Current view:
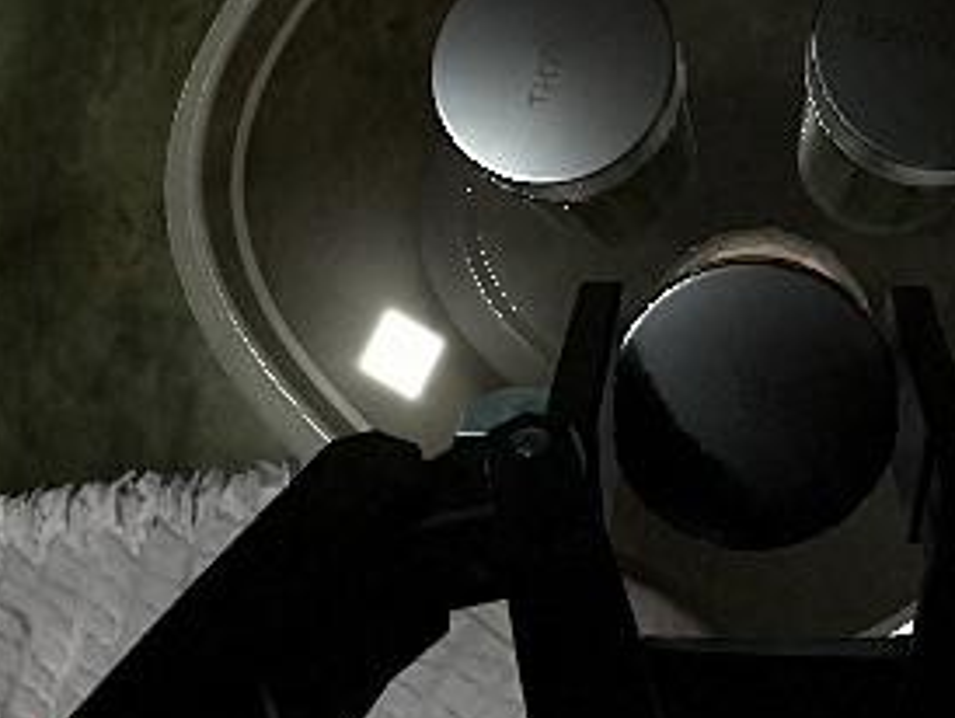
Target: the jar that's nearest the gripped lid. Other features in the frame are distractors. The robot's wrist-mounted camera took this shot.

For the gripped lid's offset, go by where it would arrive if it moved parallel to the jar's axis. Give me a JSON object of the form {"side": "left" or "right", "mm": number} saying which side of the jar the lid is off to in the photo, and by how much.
{"side": "left", "mm": 0.9}
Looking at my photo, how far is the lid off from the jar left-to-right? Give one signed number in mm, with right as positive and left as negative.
-0.9 mm
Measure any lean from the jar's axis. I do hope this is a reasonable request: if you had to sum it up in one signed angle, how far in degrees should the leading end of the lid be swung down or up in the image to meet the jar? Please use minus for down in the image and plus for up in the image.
-7°
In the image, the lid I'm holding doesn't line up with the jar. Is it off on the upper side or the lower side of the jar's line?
lower
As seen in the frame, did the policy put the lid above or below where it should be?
Below
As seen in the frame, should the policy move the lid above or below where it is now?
Above
